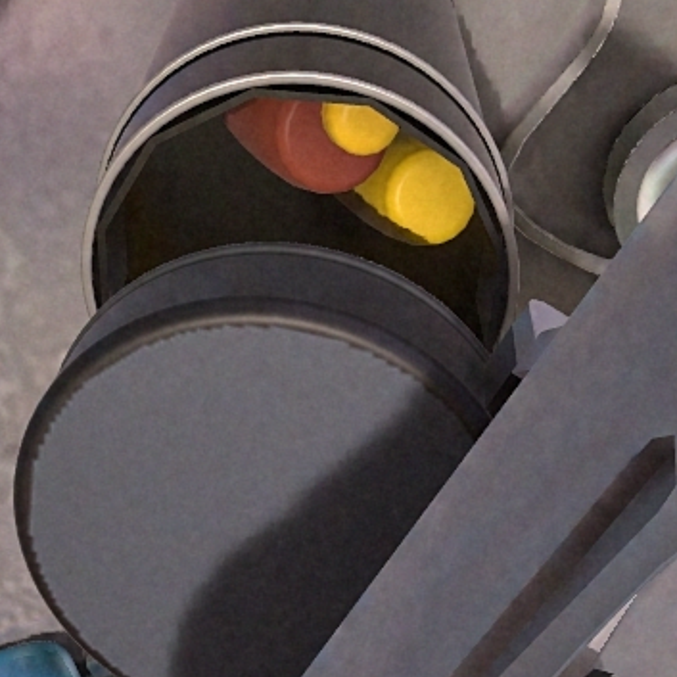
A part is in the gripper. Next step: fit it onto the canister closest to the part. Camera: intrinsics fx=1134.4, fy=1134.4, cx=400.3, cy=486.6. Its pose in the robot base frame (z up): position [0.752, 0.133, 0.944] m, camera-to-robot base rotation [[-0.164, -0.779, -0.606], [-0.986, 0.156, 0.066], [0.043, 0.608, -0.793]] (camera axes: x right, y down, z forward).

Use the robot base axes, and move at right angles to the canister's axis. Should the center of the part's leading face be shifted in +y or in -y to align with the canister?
-y
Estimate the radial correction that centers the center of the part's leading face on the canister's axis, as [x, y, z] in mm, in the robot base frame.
[19.4, -6.4, 0.0]
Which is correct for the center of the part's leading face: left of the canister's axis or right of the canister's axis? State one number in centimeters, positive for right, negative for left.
-0.1
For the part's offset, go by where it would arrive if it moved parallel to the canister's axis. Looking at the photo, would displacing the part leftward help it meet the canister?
No
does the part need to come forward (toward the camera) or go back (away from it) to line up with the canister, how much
forward, 20 mm
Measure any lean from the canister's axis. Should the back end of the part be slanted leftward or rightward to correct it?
It should be slanted rightward.
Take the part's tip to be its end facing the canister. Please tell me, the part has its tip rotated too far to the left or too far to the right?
Too far to the right.
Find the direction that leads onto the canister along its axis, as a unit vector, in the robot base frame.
[0.00, 0.00, -1.00]
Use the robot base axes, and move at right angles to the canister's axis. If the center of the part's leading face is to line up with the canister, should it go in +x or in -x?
+x
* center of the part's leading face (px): (286, 469)
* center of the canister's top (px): (302, 293)
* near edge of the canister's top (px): (315, 71)
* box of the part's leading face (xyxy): [48, 241, 523, 653]
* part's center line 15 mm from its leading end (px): (275, 516)
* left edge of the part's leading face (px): (49, 444)
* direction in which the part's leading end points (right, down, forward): [0.04, -0.52, 0.85]
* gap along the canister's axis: 2.7 cm
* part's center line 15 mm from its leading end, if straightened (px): (282, 524)
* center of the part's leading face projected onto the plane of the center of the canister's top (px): (291, 387)
